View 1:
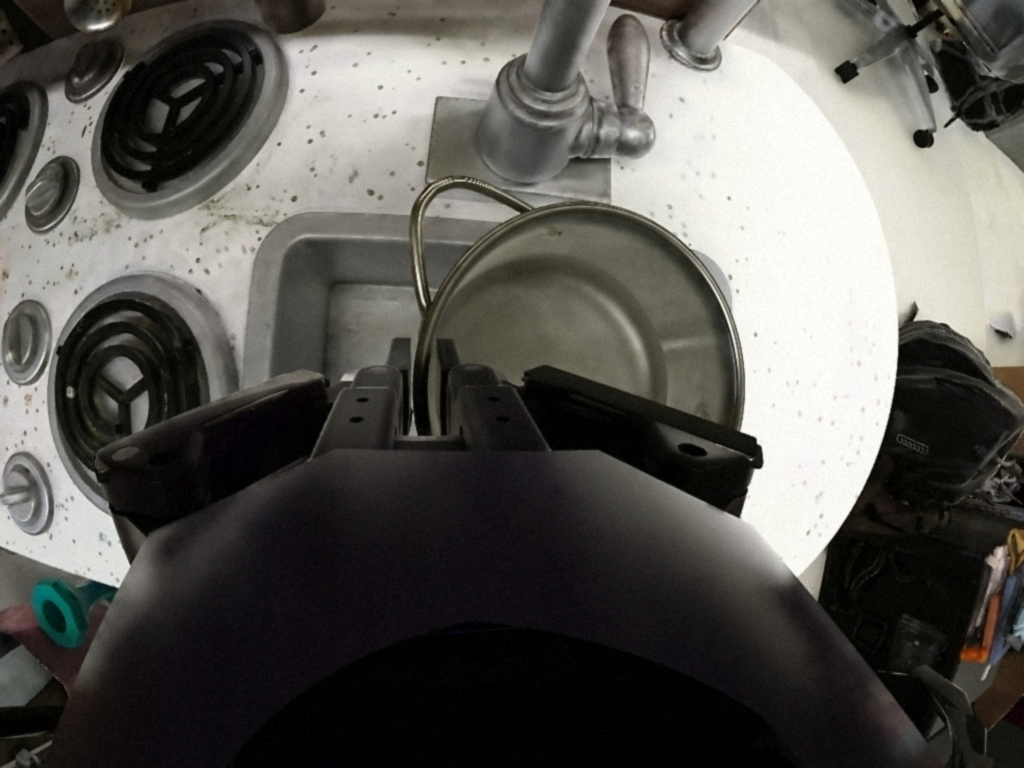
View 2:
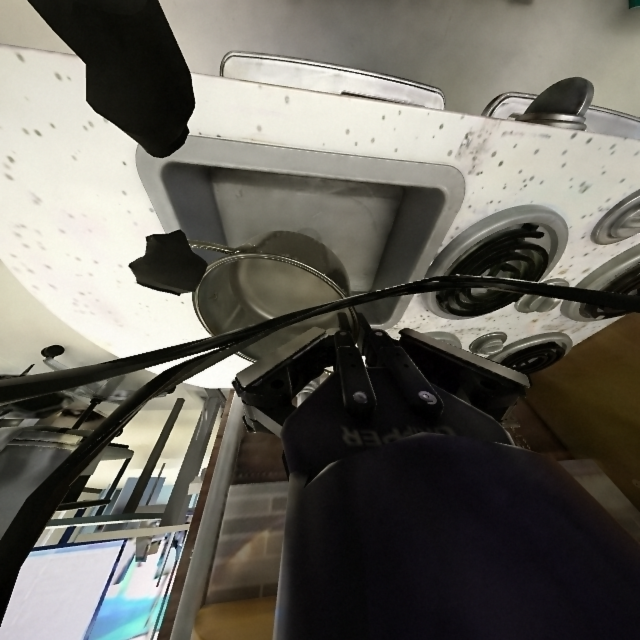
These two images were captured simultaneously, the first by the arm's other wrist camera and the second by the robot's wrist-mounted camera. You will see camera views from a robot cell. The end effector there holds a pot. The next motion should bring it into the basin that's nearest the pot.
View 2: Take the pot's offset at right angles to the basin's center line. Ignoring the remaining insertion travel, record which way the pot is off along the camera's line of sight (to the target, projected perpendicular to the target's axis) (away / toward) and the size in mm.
Away, 13 mm
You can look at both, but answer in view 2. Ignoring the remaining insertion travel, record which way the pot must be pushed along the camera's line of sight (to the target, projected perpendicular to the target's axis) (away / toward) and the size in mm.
Toward, 13 mm
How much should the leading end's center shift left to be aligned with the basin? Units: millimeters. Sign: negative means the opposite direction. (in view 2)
-17
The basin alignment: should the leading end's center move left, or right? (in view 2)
Right
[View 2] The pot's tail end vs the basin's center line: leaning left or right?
Left
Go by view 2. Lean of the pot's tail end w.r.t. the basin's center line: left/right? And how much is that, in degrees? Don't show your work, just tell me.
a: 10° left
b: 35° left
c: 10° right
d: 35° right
a
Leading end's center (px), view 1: [542, 388]
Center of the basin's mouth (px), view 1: [500, 412]
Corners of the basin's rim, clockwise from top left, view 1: [283, 236], [713, 275], [693, 562], [270, 556]
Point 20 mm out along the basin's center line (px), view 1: [506, 415]
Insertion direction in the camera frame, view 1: [-0.15, 0.00, 0.99]
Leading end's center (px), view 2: [292, 286]
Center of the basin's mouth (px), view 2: [309, 270]
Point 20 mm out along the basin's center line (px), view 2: [310, 281]
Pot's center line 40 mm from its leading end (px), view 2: [283, 312]
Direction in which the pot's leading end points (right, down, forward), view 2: [0.12, -0.70, 0.70]
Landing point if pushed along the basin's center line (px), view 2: [293, 280]
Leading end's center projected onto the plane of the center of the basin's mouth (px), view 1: [537, 388]
